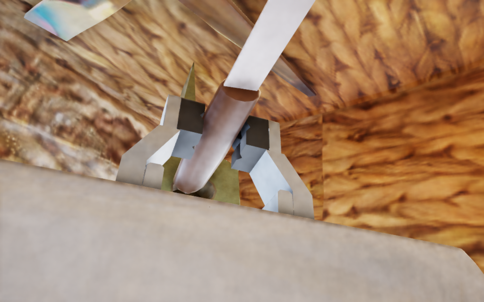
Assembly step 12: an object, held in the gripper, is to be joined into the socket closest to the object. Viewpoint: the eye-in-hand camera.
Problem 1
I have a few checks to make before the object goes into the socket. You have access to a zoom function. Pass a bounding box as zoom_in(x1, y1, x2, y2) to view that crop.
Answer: zoom_in(130, 130, 250, 250)
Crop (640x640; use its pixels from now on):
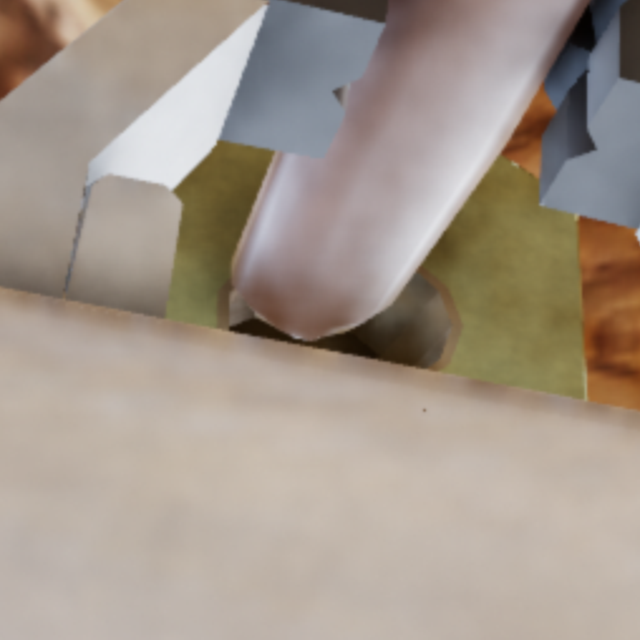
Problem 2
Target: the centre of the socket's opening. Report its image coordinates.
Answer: [343, 318]
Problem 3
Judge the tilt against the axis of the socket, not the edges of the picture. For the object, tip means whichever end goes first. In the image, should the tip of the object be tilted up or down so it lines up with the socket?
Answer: up
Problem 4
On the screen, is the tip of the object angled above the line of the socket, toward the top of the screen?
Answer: No
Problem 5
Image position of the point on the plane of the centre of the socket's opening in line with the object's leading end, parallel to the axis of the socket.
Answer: [297, 307]
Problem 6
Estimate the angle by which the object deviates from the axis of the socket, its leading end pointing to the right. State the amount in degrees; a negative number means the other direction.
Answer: 1
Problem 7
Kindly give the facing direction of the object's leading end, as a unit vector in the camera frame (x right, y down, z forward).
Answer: [-0.33, 0.46, 0.82]
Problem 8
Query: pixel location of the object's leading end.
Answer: [308, 292]
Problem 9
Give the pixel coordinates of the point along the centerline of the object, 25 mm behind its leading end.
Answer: [369, 184]
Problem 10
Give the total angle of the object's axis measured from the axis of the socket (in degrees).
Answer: 4
